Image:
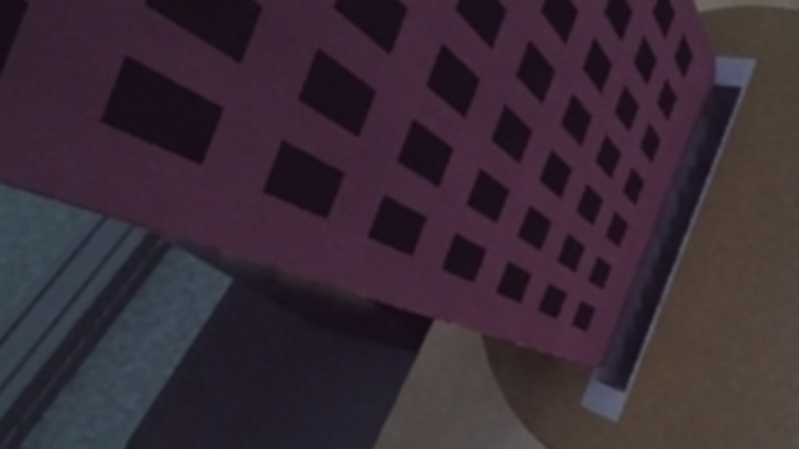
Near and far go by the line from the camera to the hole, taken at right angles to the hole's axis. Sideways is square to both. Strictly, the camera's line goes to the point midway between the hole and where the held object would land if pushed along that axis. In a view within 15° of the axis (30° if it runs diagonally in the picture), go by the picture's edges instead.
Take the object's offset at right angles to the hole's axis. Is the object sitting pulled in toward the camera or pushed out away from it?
Pushed out away from the camera, 2.7 mm.
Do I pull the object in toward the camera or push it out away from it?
Pull it in toward the camera, 2.7 mm.
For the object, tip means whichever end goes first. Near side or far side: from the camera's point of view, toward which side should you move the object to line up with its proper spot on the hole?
Near side
